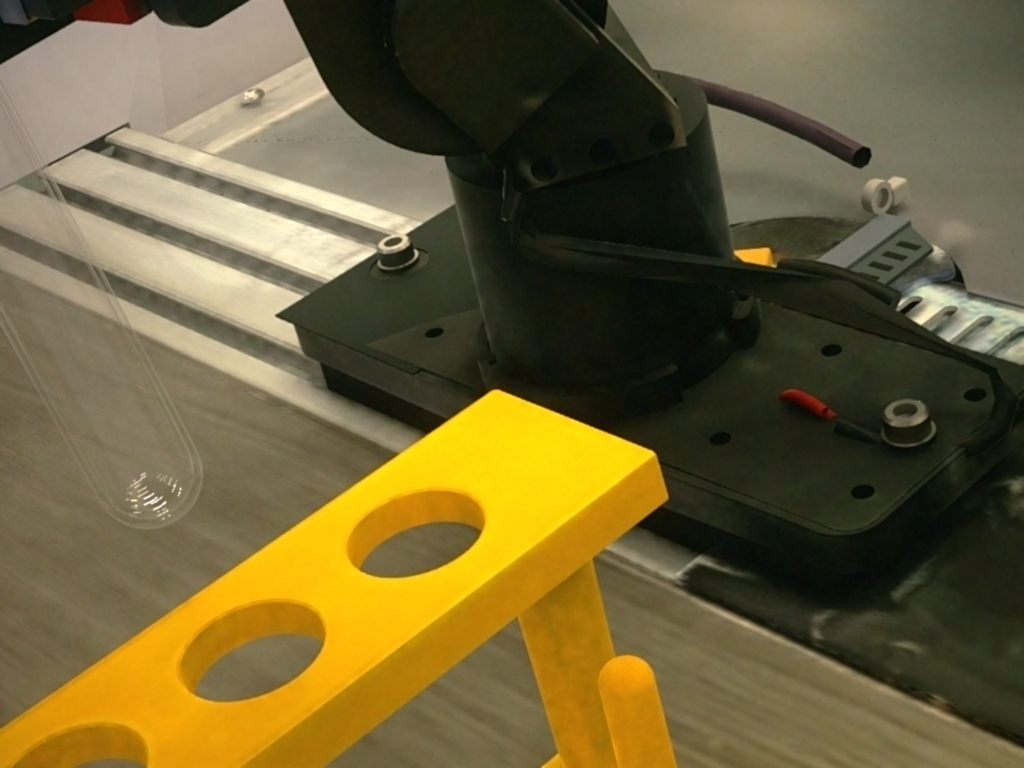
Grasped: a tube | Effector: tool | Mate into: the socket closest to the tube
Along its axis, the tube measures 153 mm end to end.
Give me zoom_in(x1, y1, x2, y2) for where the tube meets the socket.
zoom_in(0, 148, 620, 768)
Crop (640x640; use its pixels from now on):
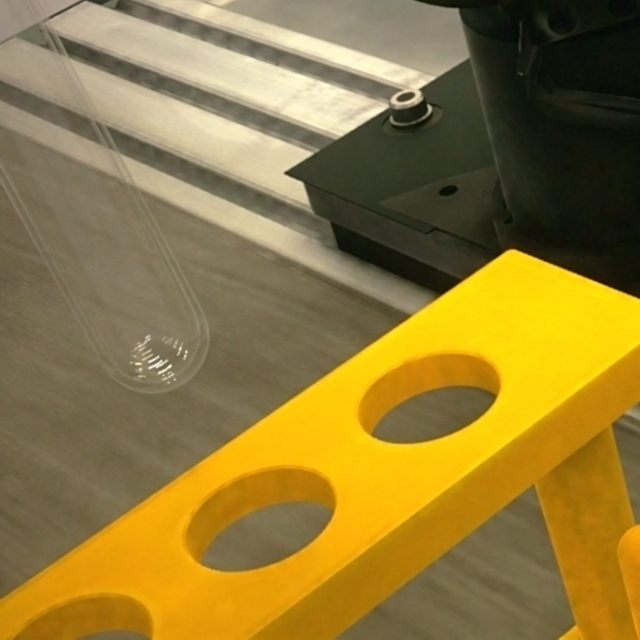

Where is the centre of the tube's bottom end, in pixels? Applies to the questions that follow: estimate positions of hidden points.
[177, 383]

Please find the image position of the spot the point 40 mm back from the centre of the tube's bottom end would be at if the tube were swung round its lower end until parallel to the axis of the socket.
[77, 127]

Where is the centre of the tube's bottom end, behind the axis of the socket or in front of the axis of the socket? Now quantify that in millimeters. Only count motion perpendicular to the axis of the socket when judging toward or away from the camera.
Behind, 1.8 mm

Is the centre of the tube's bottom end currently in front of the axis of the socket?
No

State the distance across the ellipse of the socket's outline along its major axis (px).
158 px

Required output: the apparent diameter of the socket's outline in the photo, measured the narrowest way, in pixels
91 px

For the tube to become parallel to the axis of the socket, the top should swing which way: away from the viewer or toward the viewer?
Toward

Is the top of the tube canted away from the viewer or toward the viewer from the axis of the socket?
Away

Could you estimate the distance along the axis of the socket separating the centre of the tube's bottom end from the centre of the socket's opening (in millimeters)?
24.4 mm

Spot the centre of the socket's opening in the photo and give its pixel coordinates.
[259, 516]

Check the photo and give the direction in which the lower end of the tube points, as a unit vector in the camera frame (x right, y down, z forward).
[0.37, 0.84, 0.39]

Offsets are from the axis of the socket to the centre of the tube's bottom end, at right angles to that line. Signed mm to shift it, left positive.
-3.9 mm

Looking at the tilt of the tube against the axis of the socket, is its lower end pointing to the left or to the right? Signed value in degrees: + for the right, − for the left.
6.5

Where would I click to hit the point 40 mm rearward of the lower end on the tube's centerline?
[38, 125]

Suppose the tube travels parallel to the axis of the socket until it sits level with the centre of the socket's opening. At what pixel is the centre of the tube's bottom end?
[231, 520]

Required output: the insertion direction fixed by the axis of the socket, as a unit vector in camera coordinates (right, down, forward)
[0.22, 0.83, 0.51]
